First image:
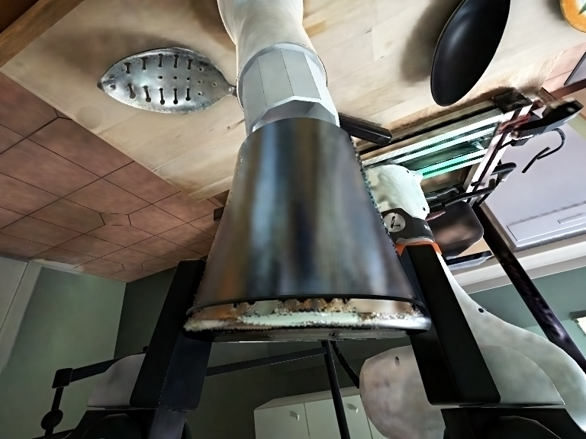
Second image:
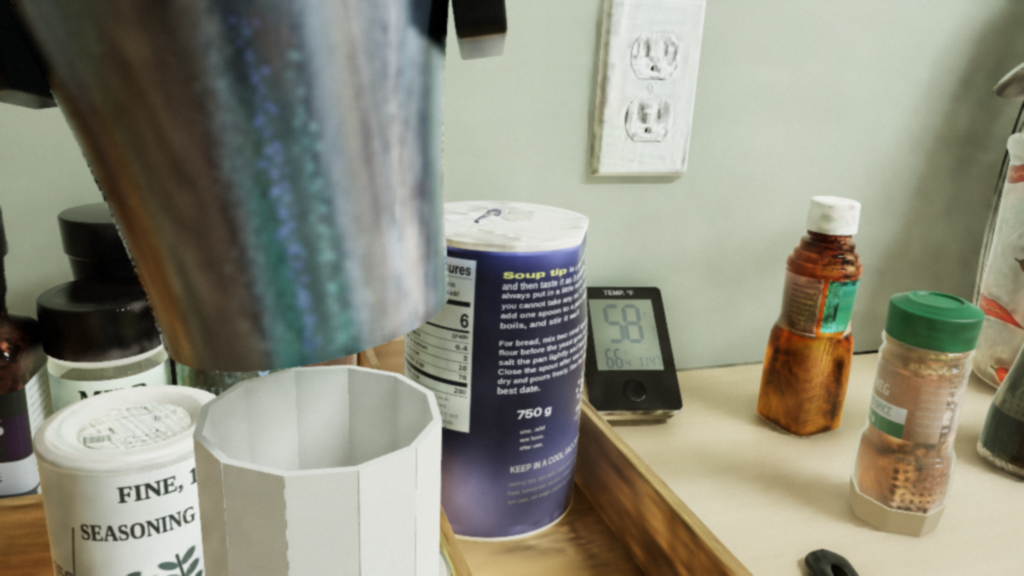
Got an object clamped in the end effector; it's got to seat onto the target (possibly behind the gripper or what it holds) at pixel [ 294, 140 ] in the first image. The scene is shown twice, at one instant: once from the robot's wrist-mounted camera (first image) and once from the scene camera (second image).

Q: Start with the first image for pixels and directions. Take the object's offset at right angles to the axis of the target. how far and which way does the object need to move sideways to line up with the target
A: 1.5 mm right
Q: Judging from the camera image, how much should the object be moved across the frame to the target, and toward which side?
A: 1.5 mm toward the right
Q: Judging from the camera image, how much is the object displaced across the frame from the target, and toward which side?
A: 1.5 mm toward the left
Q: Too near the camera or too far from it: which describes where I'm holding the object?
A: Too near the camera.
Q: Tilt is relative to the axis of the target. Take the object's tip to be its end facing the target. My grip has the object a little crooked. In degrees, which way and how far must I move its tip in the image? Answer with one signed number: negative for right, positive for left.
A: 9.0°
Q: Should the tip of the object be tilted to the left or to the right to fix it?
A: The tip should be tilted to the left.
